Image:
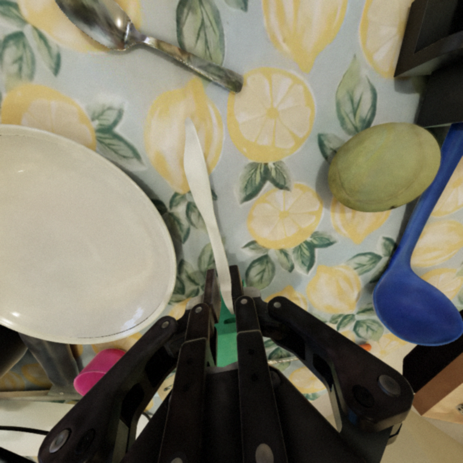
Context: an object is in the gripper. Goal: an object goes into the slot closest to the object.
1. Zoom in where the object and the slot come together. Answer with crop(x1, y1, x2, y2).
crop(200, 250, 300, 350)
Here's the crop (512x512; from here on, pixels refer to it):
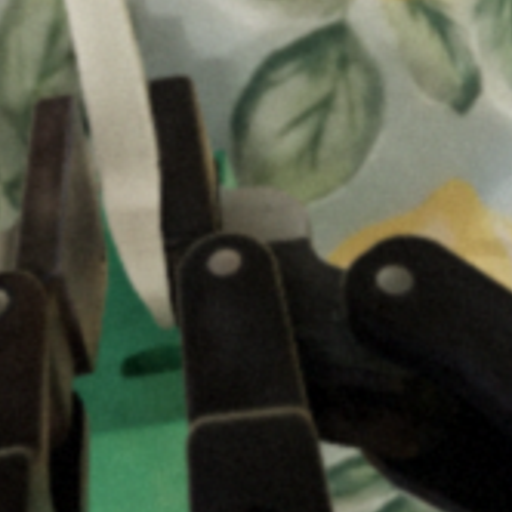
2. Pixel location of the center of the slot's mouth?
[159, 359]
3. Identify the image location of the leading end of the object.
[168, 323]
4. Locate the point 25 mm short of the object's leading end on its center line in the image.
[142, 213]
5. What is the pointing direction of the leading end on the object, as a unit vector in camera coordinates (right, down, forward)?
[0.19, 0.93, 0.32]
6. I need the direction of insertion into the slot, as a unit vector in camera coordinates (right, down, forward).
[0.30, 0.89, 0.34]
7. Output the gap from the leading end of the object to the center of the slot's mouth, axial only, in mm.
1.7
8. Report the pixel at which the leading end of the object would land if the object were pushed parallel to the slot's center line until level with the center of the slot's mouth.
[171, 329]
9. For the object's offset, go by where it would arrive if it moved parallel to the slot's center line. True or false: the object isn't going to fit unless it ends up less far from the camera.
True
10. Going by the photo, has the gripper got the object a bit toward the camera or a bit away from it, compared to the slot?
A bit away from the camera, 4.9 mm.
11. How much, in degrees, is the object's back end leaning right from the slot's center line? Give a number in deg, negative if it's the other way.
6.5
